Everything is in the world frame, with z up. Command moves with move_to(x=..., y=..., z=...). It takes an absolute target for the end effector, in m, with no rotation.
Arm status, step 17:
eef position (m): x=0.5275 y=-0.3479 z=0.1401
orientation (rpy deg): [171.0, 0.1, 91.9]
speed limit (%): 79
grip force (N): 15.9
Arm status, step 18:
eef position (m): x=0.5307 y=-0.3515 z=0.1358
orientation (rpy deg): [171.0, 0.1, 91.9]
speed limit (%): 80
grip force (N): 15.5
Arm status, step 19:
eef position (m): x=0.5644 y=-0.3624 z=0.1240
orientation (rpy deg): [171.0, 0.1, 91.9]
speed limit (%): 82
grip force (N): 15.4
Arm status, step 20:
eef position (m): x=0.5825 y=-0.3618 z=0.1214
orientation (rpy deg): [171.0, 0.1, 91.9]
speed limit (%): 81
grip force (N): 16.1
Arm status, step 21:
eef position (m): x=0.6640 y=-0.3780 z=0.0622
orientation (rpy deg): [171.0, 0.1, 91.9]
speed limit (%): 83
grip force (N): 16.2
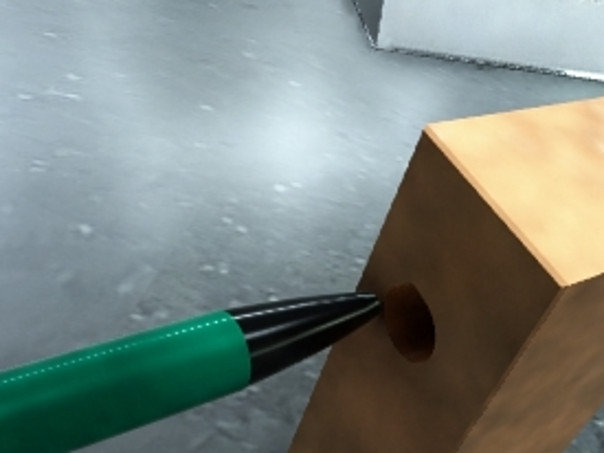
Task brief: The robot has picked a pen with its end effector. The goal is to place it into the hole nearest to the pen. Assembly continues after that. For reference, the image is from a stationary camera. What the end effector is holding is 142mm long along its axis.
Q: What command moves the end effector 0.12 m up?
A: move_to(x=0.6640, y=-0.3780, z=0.1822)

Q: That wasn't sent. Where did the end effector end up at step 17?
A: x=0.5275 y=-0.3479 z=0.1401
